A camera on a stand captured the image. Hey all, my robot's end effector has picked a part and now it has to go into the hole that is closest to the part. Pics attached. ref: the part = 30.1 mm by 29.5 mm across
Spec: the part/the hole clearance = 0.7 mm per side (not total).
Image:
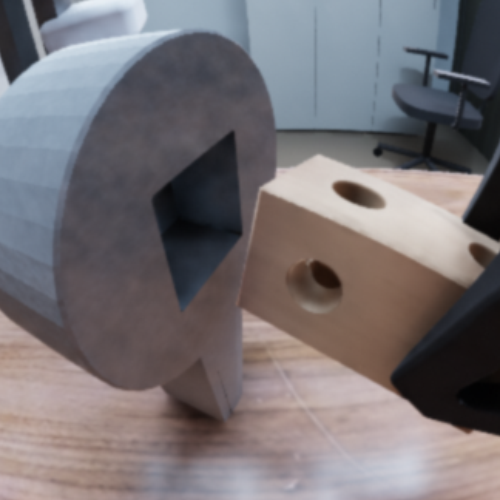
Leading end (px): (278, 226)
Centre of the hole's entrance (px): (207, 220)
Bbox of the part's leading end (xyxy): [234, 153, 316, 306]
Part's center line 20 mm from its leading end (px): (357, 263)
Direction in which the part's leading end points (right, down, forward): [-0.81, -0.45, 0.38]
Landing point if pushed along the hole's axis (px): (226, 212)
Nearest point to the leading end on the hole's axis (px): (263, 235)

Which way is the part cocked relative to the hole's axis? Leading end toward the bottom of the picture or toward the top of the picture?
Up

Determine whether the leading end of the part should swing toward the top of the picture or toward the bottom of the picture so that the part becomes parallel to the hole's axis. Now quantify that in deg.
Down, 9 deg

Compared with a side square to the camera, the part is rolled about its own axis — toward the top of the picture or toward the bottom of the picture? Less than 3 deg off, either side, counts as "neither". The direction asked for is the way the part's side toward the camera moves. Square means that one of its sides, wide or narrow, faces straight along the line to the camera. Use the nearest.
Down

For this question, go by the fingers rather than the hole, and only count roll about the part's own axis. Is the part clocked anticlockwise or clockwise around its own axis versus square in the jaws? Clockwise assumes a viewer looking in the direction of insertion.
Clockwise

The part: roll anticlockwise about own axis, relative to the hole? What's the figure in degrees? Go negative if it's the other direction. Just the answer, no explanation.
-11

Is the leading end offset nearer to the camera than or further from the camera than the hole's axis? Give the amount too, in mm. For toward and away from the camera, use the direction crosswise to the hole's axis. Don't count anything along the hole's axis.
Further, 9 mm

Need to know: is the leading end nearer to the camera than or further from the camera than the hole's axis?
Further
